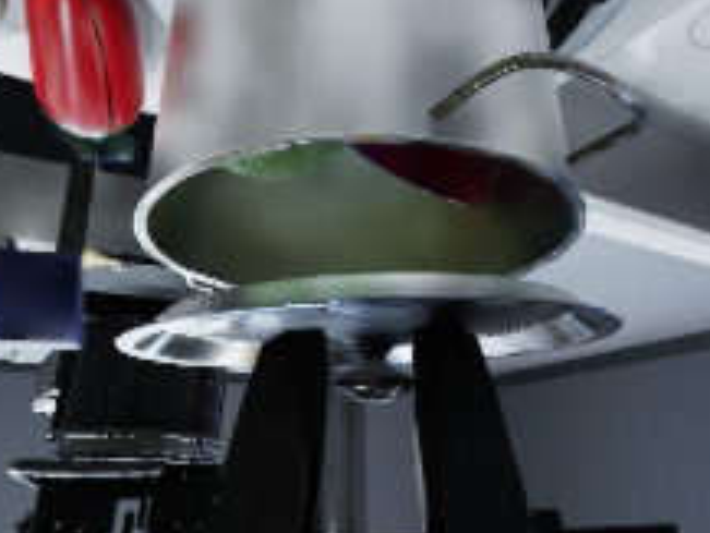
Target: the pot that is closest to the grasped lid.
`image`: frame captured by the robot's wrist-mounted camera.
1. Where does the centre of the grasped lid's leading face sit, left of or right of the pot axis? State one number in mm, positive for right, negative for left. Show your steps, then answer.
Leading end at [373, 318], pot at [364, 247]
Gap along the axis ≈ 15.8 mm
Pushed straight on, it lands at [371, 247]
Its miss has a component of 6.9 px right
Scale that way ≈ 4.63 px/mm
Offset = 6.9 / 4.63 = 1.5 mm
So: 1.5
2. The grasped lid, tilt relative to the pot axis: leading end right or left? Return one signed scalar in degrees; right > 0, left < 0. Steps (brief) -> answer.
Leading end at [373, 318]
10 mm back along its center line: [374, 368]
If it were straight, that would be at [374, 367]
The difference has a component of 0.6 px right
At about 4.95 px/mm, that's 0.6 / 4.95 = 0.1 mm
Its rear end leans asin(0.1 / 10) = 1° that way, so its leading end points left
So: -1
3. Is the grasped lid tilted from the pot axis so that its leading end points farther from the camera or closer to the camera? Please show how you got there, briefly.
If it were straight, the grasped lid would be seen about 76° from end-on
It's seen about 81° from end-on
Its rear end leans 81 - 76 = 5° farther from the camera, so its leading end points closer to the camera
So: Closer
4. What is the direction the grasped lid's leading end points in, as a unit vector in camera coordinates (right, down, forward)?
[-0.04, -0.95, 0.30]
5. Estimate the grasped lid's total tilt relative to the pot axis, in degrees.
4
